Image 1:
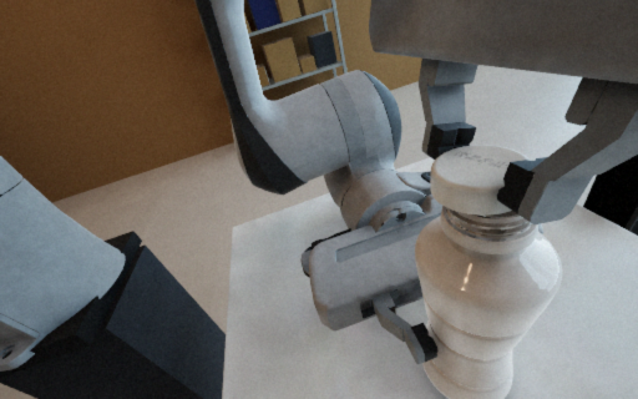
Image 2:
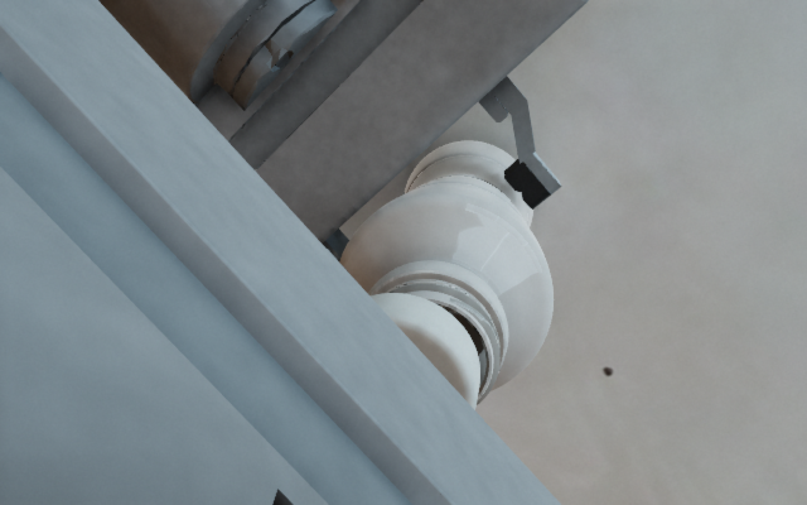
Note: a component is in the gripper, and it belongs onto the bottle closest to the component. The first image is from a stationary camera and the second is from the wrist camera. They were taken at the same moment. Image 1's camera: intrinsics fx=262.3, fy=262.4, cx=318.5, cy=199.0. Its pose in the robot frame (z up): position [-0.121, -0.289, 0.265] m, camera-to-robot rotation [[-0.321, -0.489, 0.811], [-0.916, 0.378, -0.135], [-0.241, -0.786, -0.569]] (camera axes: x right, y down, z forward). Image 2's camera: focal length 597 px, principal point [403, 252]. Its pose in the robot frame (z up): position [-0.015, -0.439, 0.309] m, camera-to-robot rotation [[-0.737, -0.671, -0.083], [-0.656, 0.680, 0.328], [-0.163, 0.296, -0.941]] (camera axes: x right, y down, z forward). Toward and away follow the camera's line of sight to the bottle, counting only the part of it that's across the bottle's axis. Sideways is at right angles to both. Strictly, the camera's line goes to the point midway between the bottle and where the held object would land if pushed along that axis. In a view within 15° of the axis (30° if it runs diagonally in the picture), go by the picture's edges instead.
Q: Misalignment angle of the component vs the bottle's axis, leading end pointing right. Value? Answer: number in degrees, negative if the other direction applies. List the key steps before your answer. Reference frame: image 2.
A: Leading end at [399, 368]
10 mm back along its center line: [390, 389]
If it were straight, that would be at [391, 389]
The difference has a component of 0.8 px left
At about 4.49 px/mm, that's 0.8 / 4.49 = 0.2 mm
Its tail end leans asin(0.2 / 10) = 1° that way, so its leading end points right
Answer: 1

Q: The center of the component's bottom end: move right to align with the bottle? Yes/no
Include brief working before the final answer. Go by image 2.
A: Leading end at [399, 368], bottle at [424, 361]
Gap along the axis ≈ 3.2 mm
Pushed straight on, it lands at [401, 361]
Its miss has a component of 21.5 px left
Scale that way ≈ 4.13 px/mm
Offset = 21.5 / 4.13 = 5.2 mm
Answer: Yes

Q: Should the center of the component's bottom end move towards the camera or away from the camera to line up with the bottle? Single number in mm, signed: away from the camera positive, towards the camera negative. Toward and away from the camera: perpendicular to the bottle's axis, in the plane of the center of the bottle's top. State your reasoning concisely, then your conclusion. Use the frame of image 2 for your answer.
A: Image 2: leading end at [399, 368], bottle at [424, 361]
Image 1: leading end at [476, 188], bottle at [489, 194]
Let g be the gap along the axis, d the offset away from image 2's camera, and s the offset to the right in image 2
s ≈ -5.2 mm
In image 2 it looks 3.1 mm out along the axis: 0.48 g + 0.88 d + 0.03 s = 3.1
In image 1 it looks 2.1 mm out along the axis: 0.8 g - 0.58 d - 0.14 s = 2.1
Solving: g = 3.2 mm, d = 2.0 mm
Answer: -2.0

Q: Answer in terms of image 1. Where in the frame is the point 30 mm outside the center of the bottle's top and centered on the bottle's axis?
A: [499, 133]

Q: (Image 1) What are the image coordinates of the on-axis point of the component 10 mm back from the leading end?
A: [478, 169]

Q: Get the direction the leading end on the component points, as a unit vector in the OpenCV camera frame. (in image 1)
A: [0.25, 0.79, 0.56]

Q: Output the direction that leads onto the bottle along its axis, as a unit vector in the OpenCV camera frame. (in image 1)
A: [0.24, 0.79, 0.57]

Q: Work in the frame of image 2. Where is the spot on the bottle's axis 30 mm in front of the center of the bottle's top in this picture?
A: [403, 433]

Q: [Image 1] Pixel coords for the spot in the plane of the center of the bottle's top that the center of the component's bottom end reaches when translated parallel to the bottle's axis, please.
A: [475, 194]

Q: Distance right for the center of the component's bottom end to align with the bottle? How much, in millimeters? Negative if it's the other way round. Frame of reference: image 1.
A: 5.5
